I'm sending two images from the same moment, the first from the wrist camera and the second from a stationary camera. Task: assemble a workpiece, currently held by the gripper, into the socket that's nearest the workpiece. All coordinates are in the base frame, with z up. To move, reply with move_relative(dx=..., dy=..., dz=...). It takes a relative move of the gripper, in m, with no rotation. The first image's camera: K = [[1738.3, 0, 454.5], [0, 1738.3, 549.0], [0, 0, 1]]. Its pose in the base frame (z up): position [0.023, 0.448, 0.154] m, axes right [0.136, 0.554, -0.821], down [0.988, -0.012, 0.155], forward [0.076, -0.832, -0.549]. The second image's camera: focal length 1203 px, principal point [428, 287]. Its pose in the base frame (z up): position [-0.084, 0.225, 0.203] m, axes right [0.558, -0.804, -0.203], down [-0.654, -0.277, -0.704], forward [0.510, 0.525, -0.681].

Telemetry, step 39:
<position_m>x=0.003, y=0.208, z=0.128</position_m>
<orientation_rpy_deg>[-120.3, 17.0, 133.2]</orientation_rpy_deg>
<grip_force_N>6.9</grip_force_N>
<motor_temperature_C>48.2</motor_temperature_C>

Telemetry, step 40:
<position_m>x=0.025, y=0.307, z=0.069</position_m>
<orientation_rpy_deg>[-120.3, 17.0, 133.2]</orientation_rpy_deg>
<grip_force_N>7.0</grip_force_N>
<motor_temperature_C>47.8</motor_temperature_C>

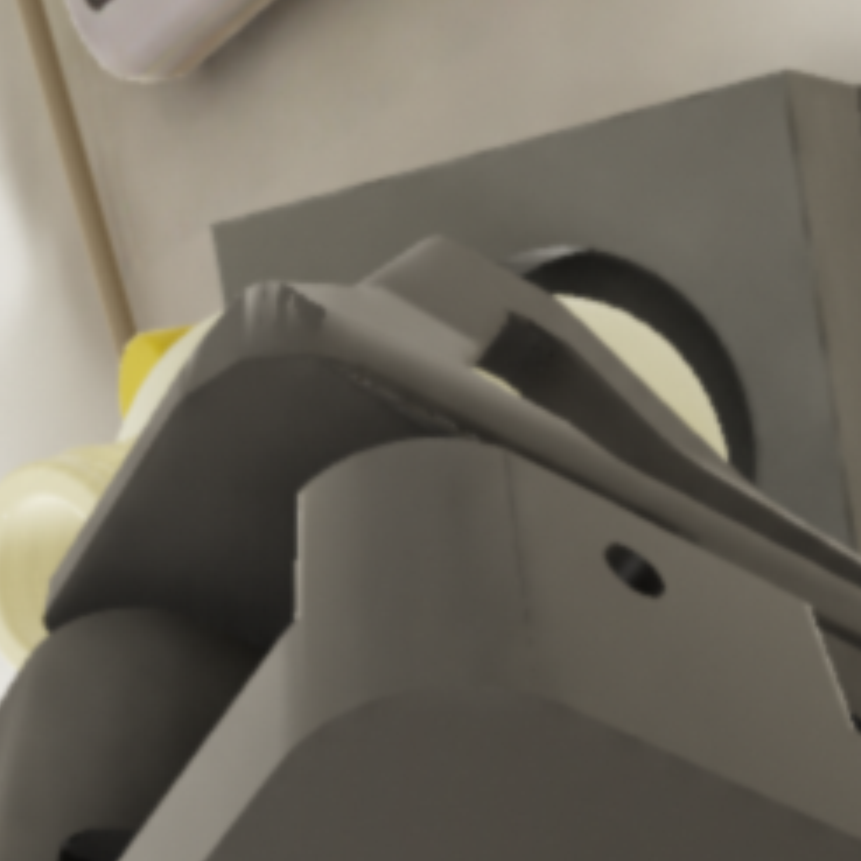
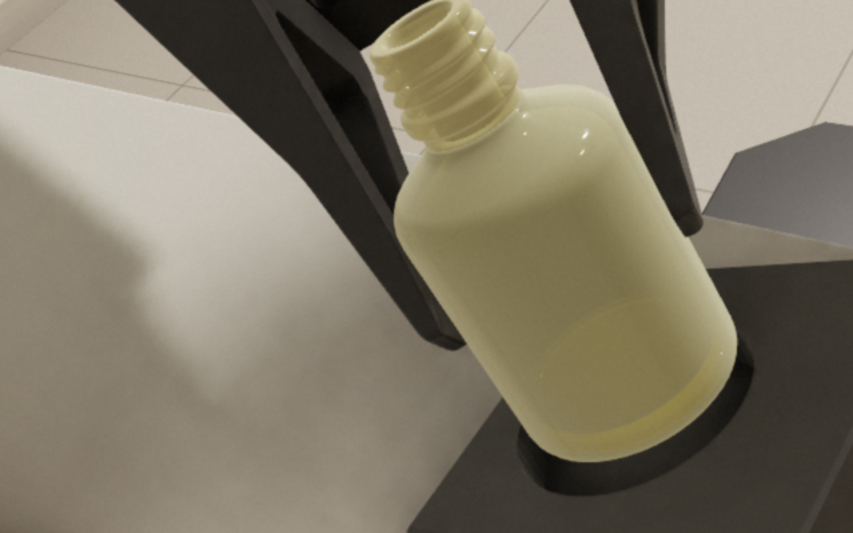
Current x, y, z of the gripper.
x=0.025, y=0.307, z=0.069

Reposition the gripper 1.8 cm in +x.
move_relative(dx=0.018, dy=0.000, dz=0.000)

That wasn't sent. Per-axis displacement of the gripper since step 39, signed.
x=0.022, y=0.099, z=-0.059
